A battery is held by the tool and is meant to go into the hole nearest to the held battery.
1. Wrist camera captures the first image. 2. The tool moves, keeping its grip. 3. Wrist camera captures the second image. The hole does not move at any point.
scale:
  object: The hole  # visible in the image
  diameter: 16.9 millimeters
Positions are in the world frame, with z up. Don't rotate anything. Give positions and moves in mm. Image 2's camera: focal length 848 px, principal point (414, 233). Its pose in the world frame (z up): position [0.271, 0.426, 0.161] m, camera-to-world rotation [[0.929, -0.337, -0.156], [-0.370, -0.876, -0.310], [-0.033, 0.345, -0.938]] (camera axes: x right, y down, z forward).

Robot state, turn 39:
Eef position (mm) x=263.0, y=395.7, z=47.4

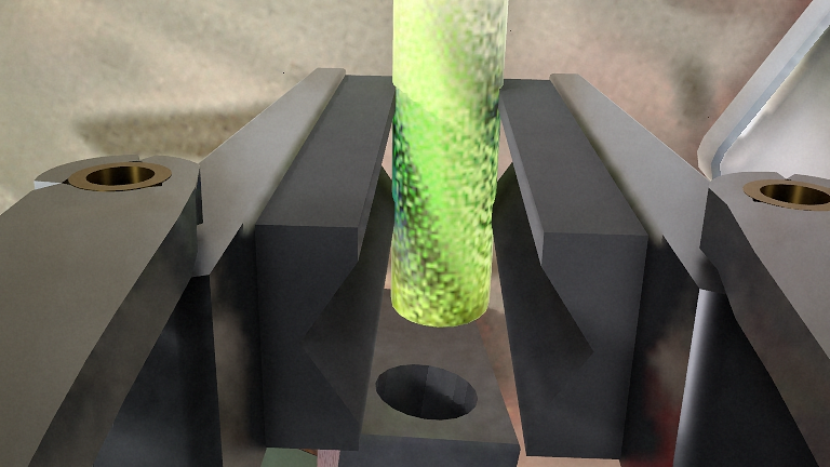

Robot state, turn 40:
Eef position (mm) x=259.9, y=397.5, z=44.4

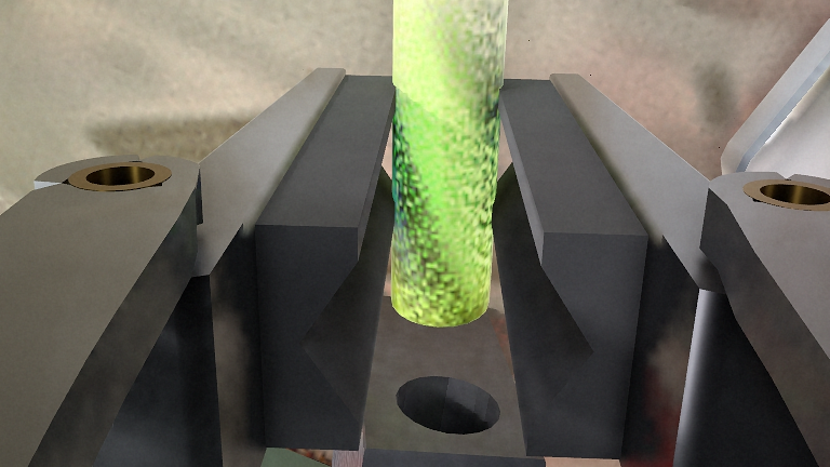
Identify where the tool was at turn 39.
x=263.0, y=395.7, z=47.4
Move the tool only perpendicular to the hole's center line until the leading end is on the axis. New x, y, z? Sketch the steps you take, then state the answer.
Now at x=259.9, y=397.5, z=44.4
Move by x=3.6, y=-2.1, z=-2.4
x: 259.9 + 3.6 = 263.5
y: 397.5 - 2.1 = 395.4
z: 44.4 - 2.4 = 42.0
Final answer: x=263.5, y=395.4, z=42.0
